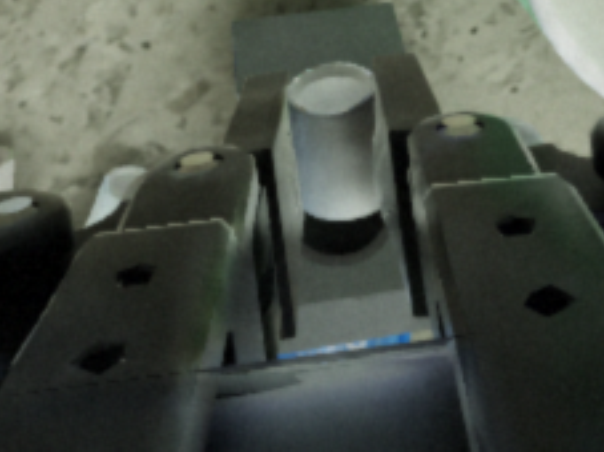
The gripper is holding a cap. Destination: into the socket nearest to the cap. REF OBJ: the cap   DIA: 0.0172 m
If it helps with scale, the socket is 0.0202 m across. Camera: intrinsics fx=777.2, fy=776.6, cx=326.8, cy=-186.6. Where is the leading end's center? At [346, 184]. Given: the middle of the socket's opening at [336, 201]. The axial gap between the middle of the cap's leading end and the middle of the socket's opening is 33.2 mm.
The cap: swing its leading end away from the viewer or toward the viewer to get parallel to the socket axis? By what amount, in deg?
away, 25.3 deg

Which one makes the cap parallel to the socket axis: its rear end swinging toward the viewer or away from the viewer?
toward

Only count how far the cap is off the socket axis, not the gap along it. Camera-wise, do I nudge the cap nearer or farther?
farther

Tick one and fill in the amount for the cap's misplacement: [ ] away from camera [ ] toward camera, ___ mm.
Toward camera, 12.8 mm

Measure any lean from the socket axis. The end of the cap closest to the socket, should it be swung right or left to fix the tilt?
It should be swung left.

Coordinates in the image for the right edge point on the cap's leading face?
[400, 179]

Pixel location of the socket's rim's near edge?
[334, 255]

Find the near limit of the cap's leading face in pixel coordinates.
[341, 224]

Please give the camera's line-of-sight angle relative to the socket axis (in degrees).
25.1 deg

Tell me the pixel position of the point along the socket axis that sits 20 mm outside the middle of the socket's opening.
[337, 150]

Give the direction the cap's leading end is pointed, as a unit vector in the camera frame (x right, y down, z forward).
[0.14, 0.97, 0.22]

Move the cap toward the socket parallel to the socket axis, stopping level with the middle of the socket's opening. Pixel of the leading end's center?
[343, 271]
